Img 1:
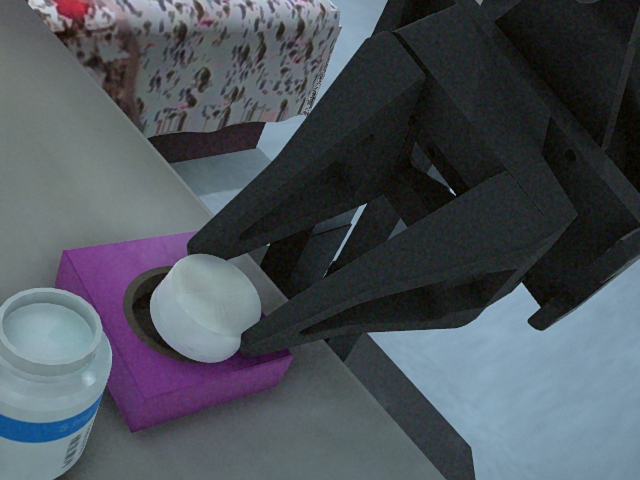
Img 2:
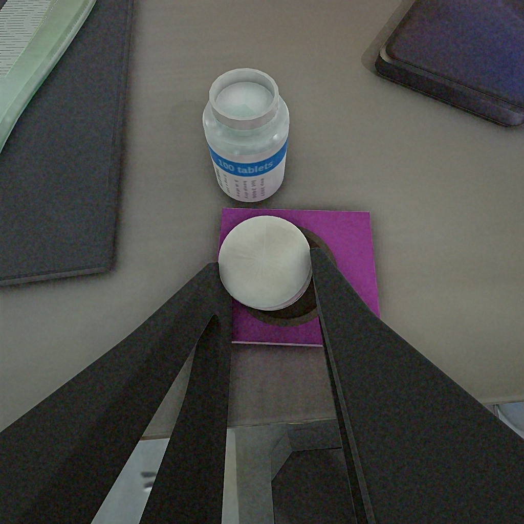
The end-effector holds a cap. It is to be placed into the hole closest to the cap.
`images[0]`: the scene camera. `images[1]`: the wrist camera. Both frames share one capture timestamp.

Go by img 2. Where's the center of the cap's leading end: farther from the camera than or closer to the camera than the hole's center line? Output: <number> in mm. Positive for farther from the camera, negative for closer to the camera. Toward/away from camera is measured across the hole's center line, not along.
0
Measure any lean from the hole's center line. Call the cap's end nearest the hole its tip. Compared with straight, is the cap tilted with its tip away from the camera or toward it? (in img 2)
It's tilted with its tip away from the camera.
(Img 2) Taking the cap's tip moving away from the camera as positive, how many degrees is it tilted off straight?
9.1°
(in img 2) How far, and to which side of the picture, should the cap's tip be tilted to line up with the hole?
7.7° to the left
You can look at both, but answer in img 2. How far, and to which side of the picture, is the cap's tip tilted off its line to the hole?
7.7° to the right
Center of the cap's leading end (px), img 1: [197, 318]
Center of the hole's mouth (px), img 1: [187, 311]
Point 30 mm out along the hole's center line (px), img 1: [219, 233]
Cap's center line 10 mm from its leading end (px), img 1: [214, 297]
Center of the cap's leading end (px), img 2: [269, 267]
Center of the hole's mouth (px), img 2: [284, 272]
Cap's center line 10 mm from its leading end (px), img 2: [264, 261]
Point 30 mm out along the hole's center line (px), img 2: [292, 233]
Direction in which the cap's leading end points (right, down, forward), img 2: [0.17, 0.19, 0.97]
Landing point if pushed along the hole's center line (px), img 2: [269, 270]
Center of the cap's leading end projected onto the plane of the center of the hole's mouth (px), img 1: [194, 325]
